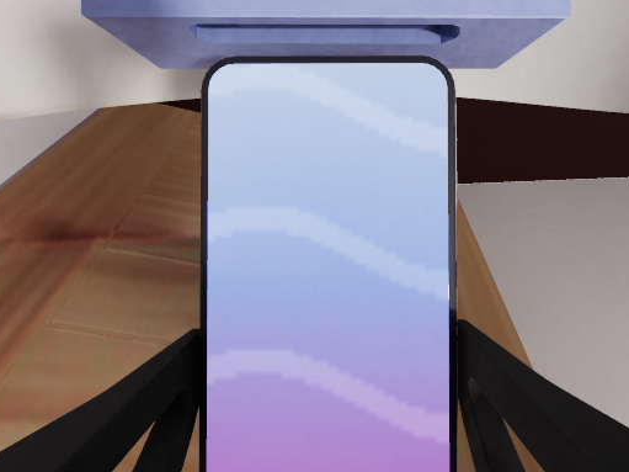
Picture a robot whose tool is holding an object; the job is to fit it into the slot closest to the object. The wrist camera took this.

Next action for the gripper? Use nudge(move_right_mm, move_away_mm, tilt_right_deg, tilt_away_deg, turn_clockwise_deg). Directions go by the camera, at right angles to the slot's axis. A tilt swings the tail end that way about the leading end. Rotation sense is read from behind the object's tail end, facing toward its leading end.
nudge(-0.5, 1.5, 1, -1, 2)
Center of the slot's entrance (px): [327, 34]
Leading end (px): [329, 57]
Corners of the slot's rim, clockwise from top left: [184, 23], [465, 24], [450, 43], [201, 43]
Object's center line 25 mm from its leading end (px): [328, 146]
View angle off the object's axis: 72 degrees
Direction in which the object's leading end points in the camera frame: [0.00, -1.00, 0.02]
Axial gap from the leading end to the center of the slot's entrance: 6.9 mm
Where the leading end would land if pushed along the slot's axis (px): [329, 32]
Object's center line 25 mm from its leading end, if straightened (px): [329, 146]
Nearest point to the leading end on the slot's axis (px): [327, 58]
